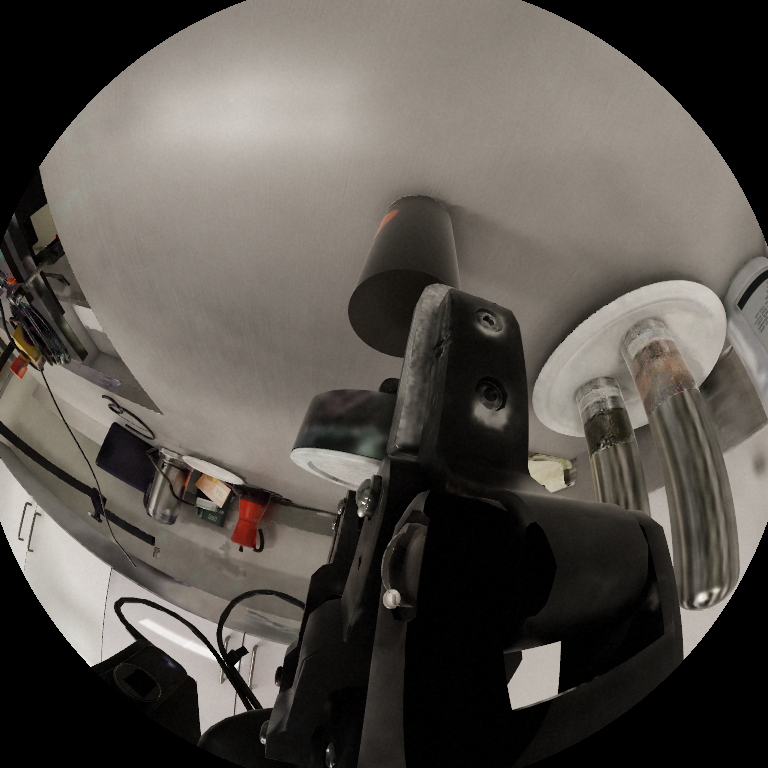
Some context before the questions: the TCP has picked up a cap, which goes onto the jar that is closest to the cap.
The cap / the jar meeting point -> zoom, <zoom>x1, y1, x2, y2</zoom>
<zoom>170, 200, 540, 570</zoom>
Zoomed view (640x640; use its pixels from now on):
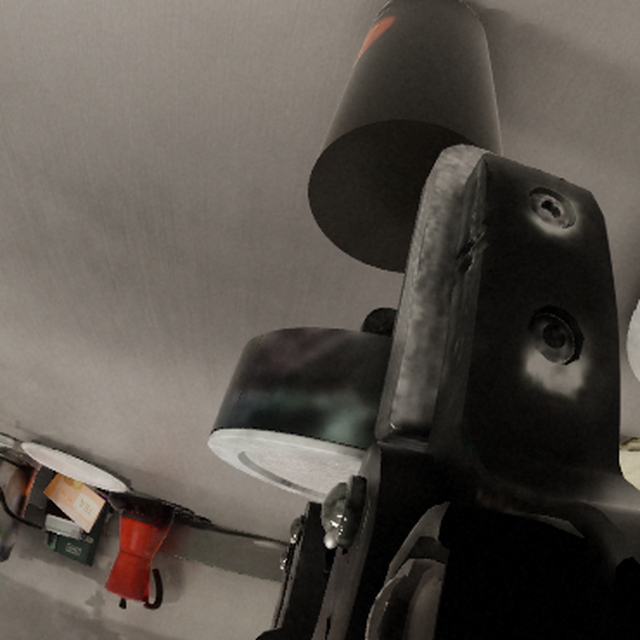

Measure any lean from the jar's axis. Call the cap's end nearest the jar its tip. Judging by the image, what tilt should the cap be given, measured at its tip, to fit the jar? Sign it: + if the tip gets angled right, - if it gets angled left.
-5°

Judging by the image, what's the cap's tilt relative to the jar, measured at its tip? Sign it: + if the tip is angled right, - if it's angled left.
5°

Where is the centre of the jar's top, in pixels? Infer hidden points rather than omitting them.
x=406, y=206

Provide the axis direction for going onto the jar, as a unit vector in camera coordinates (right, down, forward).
[0.14, -0.80, 0.58]

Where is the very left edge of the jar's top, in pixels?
x=307, y=195

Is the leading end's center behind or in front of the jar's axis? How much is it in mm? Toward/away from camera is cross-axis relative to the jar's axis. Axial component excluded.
3 mm in front

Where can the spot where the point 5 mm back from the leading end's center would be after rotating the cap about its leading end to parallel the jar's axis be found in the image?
x=376, y=437

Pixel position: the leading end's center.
x=380, y=404

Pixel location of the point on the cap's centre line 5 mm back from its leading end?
x=372, y=438

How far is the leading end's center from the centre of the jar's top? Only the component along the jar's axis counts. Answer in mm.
45 mm

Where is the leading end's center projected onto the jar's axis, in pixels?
x=377, y=414

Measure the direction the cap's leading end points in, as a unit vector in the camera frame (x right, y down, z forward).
[0.23, -0.84, 0.48]

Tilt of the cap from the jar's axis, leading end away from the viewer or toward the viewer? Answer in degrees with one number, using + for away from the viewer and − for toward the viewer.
-6

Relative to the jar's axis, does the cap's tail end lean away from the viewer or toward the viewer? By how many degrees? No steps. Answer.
6° away
